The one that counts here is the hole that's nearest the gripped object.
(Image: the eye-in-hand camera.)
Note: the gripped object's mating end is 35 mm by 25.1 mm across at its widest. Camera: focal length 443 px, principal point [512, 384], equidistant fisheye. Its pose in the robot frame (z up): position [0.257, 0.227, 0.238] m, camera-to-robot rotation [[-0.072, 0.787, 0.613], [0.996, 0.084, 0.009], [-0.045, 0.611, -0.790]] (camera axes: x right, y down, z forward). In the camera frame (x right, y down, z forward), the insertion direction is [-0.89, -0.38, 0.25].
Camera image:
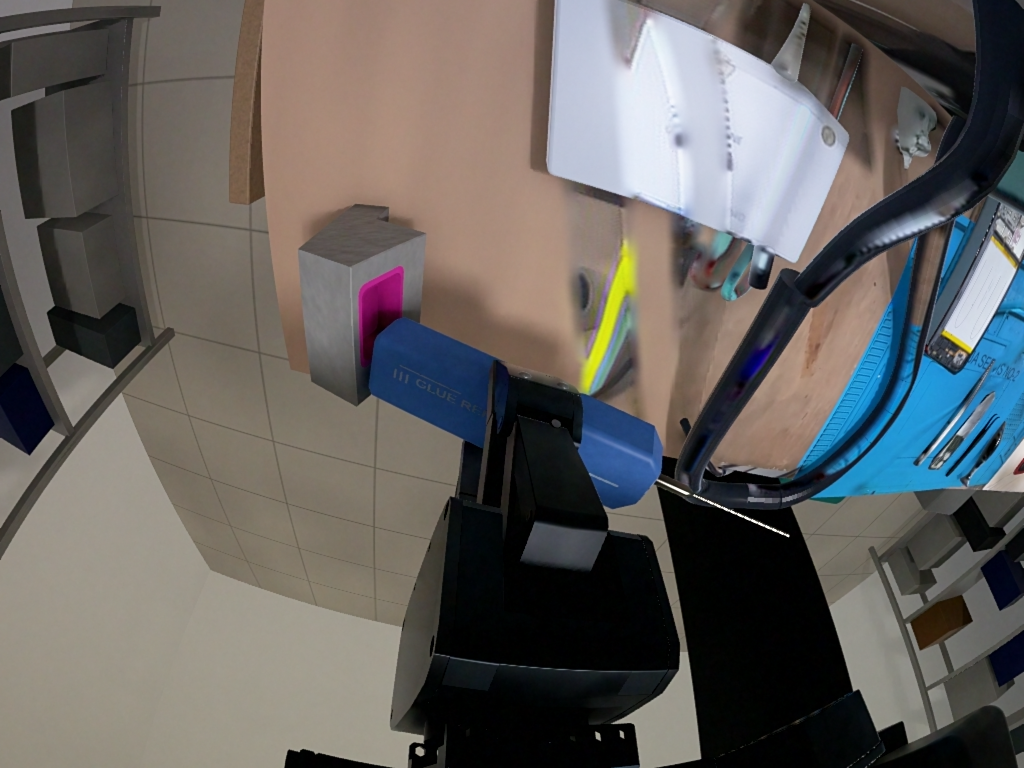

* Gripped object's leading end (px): [382, 353]
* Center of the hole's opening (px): [381, 316]
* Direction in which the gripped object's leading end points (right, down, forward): [-0.91, -0.41, 0.06]
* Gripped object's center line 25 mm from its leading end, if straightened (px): [426, 373]
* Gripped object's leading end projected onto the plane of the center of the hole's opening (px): [377, 351]
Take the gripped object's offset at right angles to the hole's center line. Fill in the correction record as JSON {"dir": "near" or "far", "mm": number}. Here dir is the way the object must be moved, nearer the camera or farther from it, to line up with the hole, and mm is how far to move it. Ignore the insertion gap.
{"dir": "near", "mm": 8.2}
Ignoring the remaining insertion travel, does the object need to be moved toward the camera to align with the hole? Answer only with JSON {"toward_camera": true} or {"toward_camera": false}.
{"toward_camera": true}
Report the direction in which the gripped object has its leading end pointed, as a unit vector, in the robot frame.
[-0.22, -0.94, -0.26]
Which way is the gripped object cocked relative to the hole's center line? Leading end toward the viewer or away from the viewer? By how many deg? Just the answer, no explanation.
Toward, 11 deg
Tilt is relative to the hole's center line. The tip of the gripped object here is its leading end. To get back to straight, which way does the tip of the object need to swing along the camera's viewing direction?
Away from the camera
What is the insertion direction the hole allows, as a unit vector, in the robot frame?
[-0.08, -0.92, -0.39]
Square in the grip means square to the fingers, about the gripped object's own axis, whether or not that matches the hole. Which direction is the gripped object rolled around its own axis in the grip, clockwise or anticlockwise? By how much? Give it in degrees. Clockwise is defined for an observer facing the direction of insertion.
Anticlockwise, 5 deg
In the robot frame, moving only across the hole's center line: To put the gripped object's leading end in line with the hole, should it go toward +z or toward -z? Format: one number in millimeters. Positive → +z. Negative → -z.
-3.4
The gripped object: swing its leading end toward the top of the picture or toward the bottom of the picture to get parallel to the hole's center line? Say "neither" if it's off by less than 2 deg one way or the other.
neither
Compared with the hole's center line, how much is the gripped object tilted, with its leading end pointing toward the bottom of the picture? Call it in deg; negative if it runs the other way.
-1
